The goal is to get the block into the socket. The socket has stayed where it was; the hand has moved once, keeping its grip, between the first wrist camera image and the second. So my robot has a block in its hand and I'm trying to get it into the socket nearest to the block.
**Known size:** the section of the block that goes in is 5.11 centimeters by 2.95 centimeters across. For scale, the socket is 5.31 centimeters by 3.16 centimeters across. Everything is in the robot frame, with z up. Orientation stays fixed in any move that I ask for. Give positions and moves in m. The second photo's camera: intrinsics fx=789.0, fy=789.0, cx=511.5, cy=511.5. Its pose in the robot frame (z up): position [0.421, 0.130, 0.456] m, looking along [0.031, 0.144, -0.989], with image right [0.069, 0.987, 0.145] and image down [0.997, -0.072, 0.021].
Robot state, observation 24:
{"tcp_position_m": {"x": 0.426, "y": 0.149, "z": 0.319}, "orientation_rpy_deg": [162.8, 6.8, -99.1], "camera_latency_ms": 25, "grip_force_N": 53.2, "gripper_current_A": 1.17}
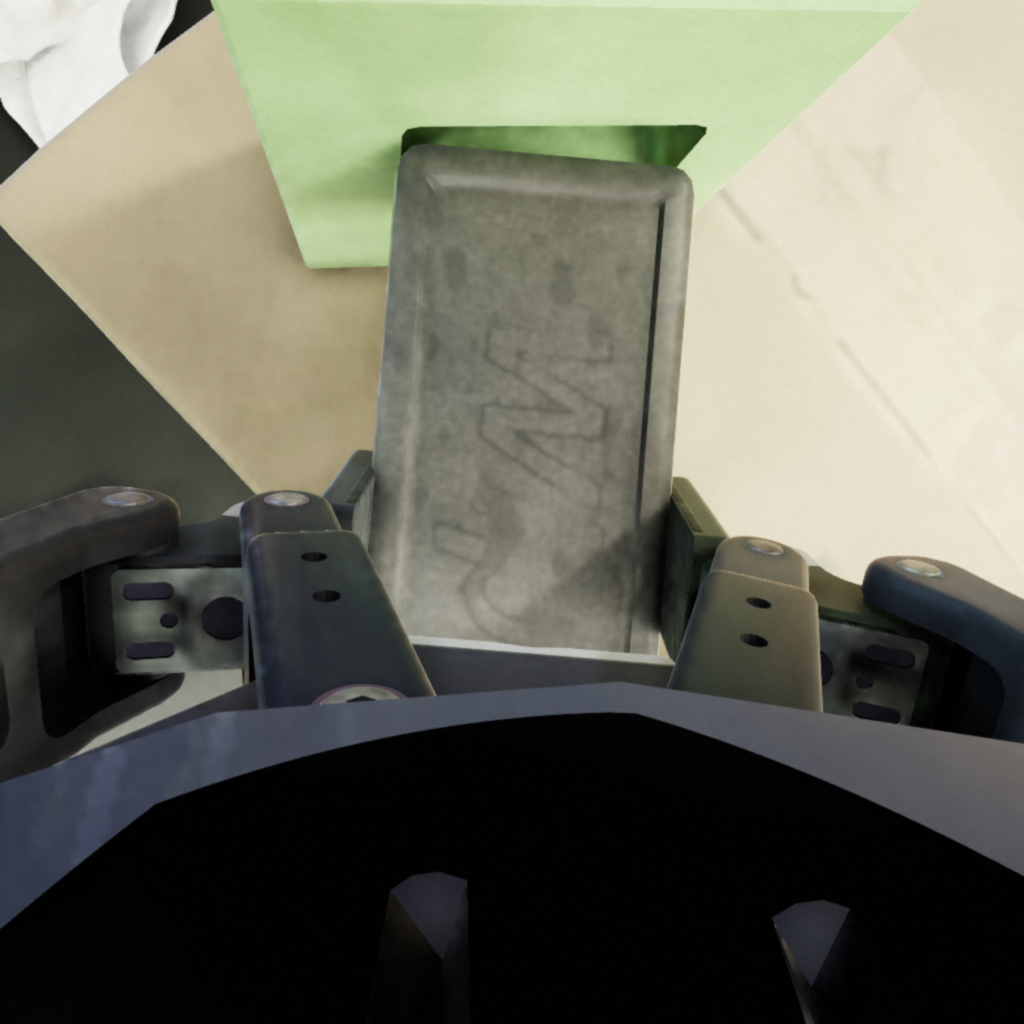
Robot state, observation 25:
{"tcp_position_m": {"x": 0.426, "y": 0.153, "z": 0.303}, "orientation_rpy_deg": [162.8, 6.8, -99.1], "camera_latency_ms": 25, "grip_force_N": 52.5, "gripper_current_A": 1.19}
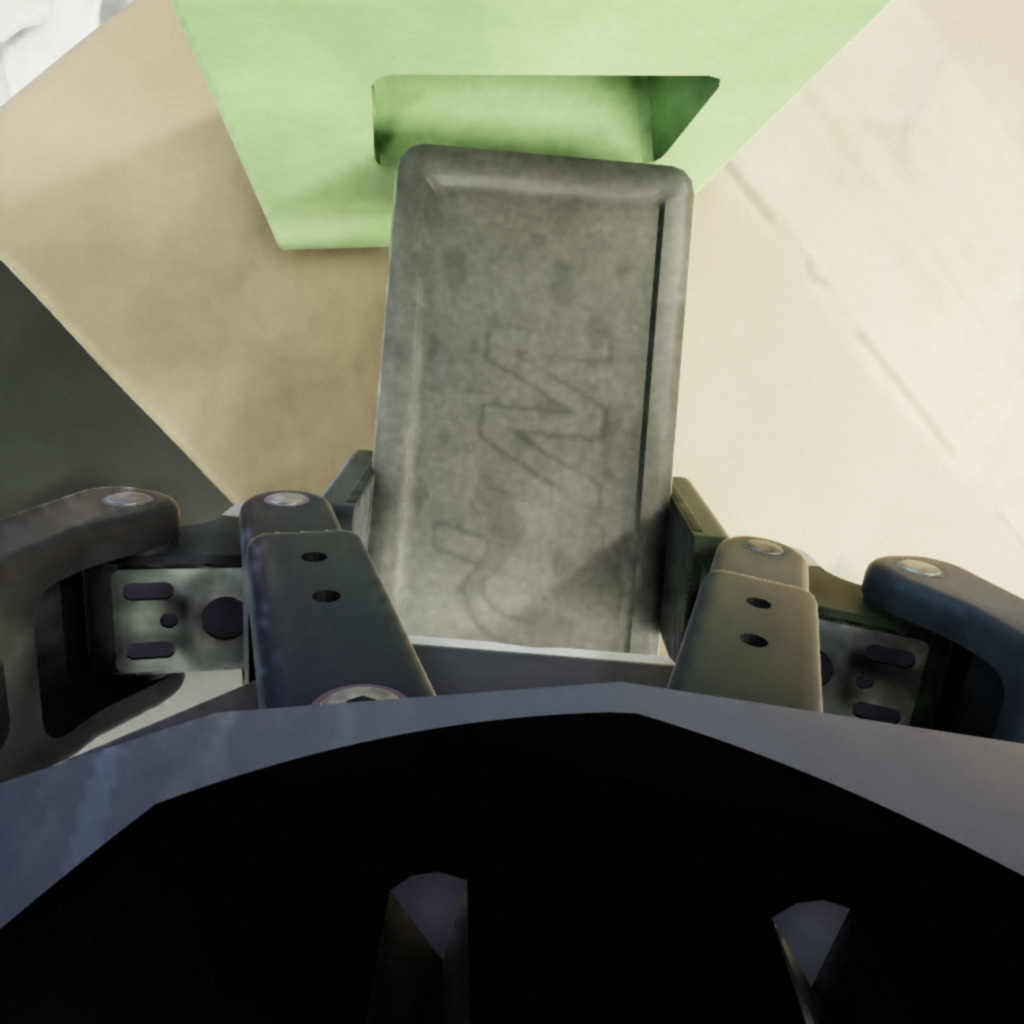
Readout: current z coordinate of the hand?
0.303 m
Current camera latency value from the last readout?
25 ms
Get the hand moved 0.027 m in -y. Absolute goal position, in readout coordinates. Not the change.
{"x": 0.426, "y": 0.126, "z": 0.303}
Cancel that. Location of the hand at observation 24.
{"x": 0.426, "y": 0.149, "z": 0.319}
